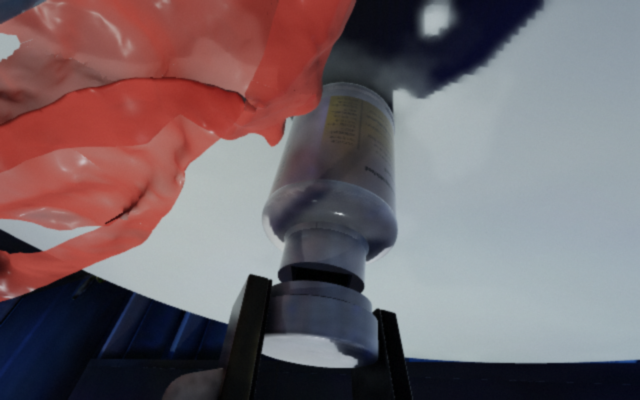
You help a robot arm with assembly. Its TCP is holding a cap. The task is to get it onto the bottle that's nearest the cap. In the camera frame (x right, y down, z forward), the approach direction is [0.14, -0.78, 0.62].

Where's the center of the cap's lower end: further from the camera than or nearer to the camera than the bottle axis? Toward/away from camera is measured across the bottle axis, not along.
nearer
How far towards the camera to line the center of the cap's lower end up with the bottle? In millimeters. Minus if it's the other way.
-2.6
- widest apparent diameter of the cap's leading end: 107 px
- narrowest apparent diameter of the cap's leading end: 38 px
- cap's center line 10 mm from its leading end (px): [314, 334]
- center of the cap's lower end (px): [318, 303]
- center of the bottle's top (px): [320, 282]
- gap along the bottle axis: 8.5 mm
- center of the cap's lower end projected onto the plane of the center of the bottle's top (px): [321, 279]
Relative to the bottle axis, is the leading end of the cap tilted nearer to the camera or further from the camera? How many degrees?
1 deg further
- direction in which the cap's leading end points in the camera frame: [0.11, -0.77, 0.63]
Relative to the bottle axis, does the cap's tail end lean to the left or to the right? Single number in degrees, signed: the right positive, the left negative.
+2
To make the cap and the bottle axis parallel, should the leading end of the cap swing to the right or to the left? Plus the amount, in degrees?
2 deg right
